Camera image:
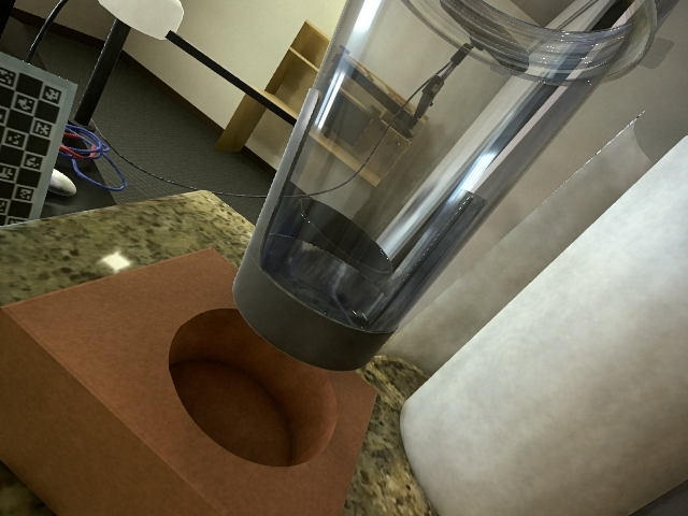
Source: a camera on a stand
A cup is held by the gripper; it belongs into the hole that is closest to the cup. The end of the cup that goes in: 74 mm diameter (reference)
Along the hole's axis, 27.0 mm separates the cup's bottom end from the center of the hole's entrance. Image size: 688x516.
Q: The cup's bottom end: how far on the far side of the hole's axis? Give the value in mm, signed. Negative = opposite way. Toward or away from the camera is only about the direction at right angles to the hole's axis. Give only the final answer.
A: +13
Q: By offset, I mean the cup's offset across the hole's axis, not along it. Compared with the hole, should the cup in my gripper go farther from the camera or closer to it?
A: It should go closer to the camera.
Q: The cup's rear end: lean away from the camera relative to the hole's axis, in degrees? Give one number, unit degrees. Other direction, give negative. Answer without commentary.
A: +3
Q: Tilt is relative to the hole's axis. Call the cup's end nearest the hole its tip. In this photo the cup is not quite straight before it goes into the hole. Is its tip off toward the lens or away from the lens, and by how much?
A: Toward the lens, 3°
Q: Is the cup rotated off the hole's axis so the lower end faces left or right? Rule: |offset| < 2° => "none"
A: right
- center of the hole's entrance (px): [262, 374]
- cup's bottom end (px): [303, 318]
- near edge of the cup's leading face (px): [275, 351]
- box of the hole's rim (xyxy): [168, 308, 337, 466]
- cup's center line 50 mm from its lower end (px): [360, 223]
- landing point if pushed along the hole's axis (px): [271, 357]
